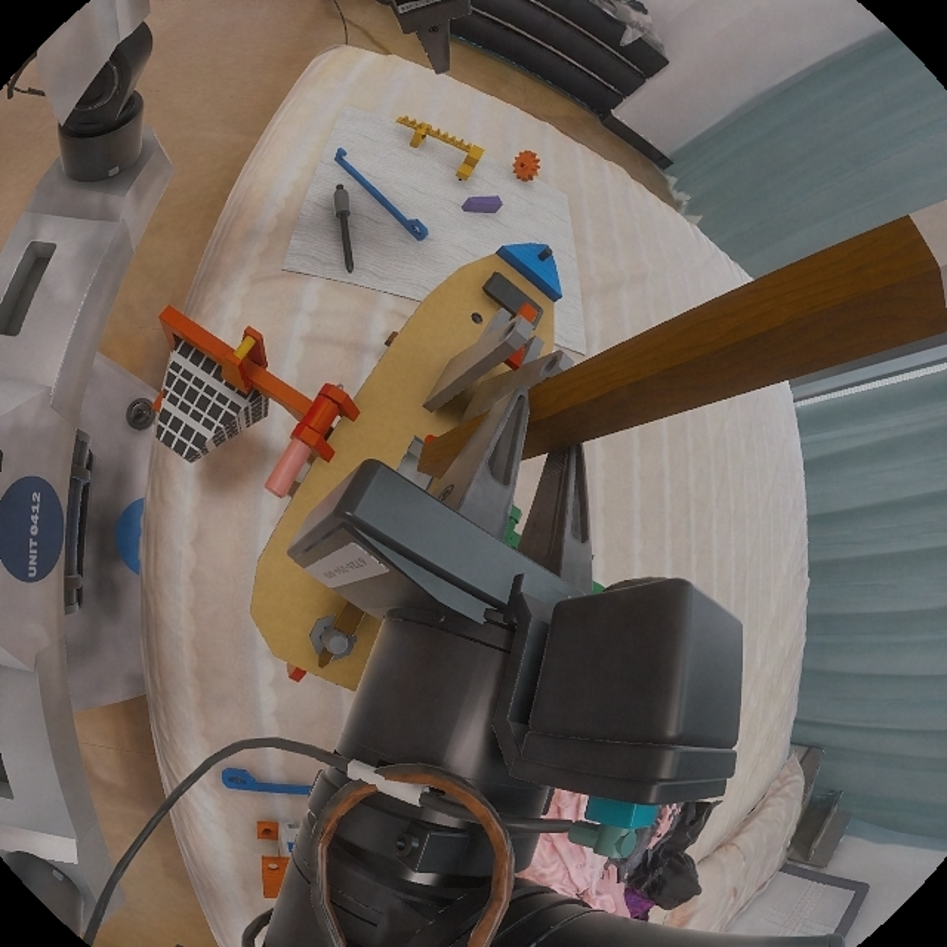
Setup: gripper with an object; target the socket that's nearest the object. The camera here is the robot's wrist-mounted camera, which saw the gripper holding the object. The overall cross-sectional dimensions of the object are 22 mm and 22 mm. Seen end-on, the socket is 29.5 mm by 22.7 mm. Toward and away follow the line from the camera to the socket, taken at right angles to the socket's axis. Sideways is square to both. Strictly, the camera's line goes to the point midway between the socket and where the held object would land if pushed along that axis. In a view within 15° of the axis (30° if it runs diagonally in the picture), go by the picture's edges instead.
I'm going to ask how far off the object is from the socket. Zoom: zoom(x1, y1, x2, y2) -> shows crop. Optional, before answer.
zoom(360, 400, 510, 550)
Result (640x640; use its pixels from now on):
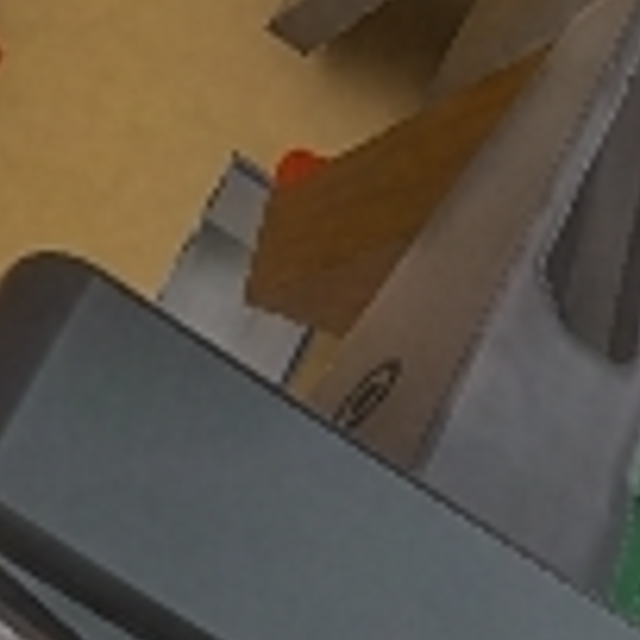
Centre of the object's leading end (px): (326, 254)
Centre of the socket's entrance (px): (255, 282)
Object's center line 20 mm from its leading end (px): (393, 225)
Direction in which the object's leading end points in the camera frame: [-0.50, 0.16, 0.85]
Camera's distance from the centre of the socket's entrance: 26.7 cm
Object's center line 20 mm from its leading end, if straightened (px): (391, 225)
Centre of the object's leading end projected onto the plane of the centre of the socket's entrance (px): (253, 286)

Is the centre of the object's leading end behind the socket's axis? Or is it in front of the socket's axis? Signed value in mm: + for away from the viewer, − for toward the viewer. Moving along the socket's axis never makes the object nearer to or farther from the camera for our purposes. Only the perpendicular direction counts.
-0.5

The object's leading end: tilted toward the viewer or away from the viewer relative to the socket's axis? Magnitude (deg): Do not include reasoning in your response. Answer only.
Toward, 1°

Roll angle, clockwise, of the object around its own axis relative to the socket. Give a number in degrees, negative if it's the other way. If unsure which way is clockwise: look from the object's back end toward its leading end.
-14

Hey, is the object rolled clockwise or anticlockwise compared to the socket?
Anticlockwise
